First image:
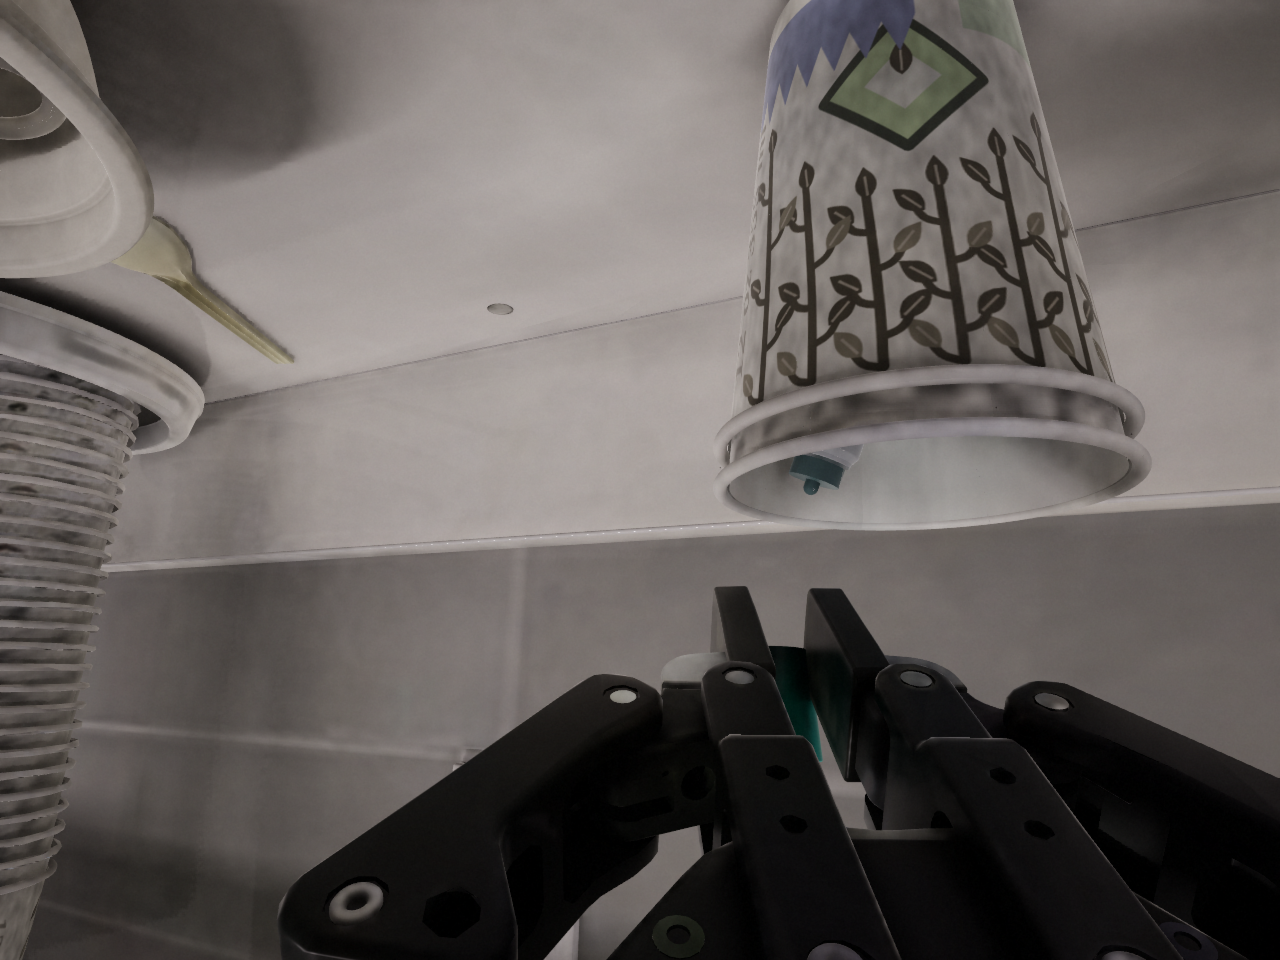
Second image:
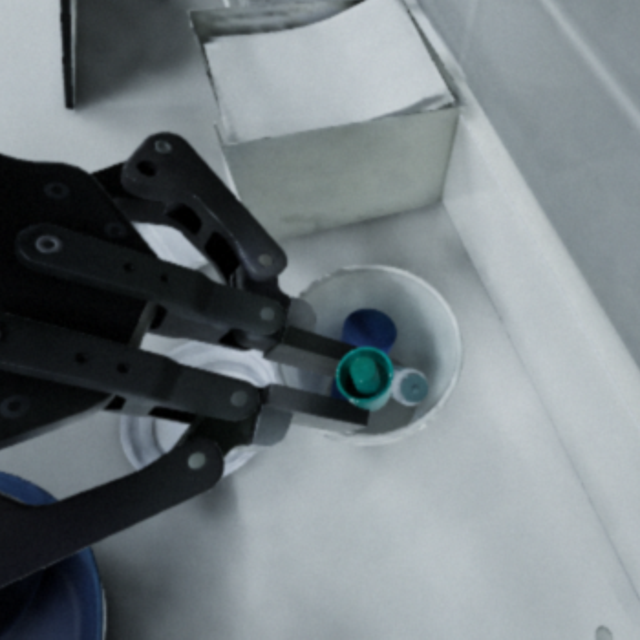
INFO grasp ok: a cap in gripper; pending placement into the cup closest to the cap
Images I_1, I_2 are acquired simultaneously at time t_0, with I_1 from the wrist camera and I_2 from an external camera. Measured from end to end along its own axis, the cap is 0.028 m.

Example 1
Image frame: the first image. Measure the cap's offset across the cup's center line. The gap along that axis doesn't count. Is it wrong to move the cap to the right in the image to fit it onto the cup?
No
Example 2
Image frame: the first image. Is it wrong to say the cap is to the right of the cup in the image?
Yes
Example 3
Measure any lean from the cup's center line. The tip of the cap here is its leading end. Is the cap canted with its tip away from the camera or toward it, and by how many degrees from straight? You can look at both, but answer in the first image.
Tip away from the camera, 5°
